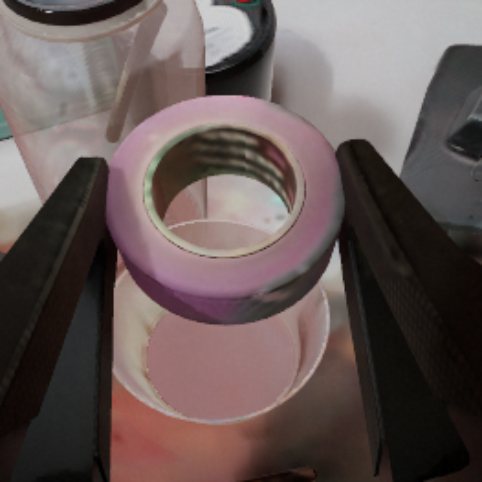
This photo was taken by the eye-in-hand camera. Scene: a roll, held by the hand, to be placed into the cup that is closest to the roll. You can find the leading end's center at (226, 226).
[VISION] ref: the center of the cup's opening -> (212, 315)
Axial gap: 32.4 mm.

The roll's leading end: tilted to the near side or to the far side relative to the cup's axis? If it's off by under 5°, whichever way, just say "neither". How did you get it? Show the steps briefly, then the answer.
If it were straight, the roll would be seen about 25° from end-on
It's seen about 26° from end-on
Its tail end leans 26 - 25 = 1° to the far side, so its leading end points to the near side
So: neither
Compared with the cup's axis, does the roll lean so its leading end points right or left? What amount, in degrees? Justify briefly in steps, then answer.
Leading end at (226, 226)
10 mm back along its center line: (225, 204)
If it were straight, that would be at (225, 204)
The difference has a component of 0.2 px left
At about 5.49 px/mm, that's 0.2 / 5.49 = 0.0 mm
Its tail end leans asin(0.0 / 10) = 0° that way
So: 0°
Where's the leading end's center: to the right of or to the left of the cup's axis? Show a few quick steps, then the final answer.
Leading end at (226, 226), cup at (212, 315)
Gap along the axis ≈ 32.4 mm
Pushed straight in, it lands at (229, 278)
Its miss has a component of 20.4 px right
Scale that way ≈ 4.22 px/mm
Offset = 20.4 / 4.22 = 4.8 mm
So: Right
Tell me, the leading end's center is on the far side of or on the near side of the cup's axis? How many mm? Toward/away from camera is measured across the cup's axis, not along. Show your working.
Leading end at (226, 226), cup at (212, 315)
Gap along the axis ≈ 32.4 mm
Pushed straight in, it lands at (229, 278)
Its miss has a component of 35.8 px to the far side
Scale that way ≈ 3.69 px/mm
Offset = 35.8 / 3.69 = 9.7 mm
So: Far side, 9.7 mm
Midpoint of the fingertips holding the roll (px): (223, 171)
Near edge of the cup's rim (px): (223, 420)
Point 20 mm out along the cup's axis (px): (208, 291)
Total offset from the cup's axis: 10.8 mm
